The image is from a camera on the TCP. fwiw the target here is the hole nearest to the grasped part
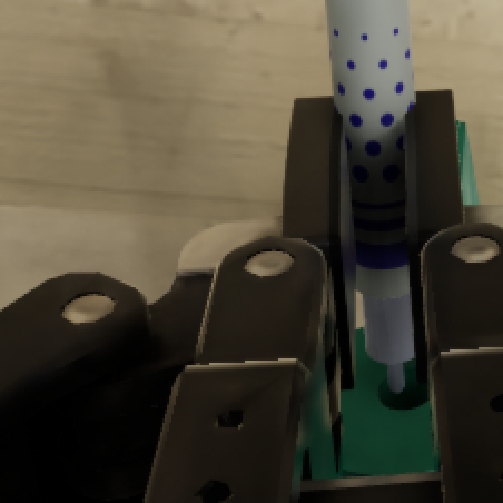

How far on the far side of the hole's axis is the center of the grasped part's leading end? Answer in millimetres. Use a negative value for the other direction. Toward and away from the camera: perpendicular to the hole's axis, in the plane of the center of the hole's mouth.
0

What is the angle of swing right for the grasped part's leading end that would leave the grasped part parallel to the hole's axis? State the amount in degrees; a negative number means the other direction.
7

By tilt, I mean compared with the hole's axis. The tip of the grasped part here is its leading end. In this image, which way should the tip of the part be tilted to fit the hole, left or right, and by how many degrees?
Right, 7 degrees

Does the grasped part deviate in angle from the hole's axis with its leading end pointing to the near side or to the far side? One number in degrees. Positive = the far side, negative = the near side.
-3
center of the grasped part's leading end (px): [397, 391]
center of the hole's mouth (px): [407, 388]
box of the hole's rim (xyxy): [377, 367, 436, 410]
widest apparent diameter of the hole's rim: 60 px
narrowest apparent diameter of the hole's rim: 41 px
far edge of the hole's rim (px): [402, 369]
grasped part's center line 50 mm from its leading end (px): [374, 93]
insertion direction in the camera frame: [0.14, 0.84, 0.53]
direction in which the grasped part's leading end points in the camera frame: [0.03, 0.88, 0.47]
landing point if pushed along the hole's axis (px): [397, 391]
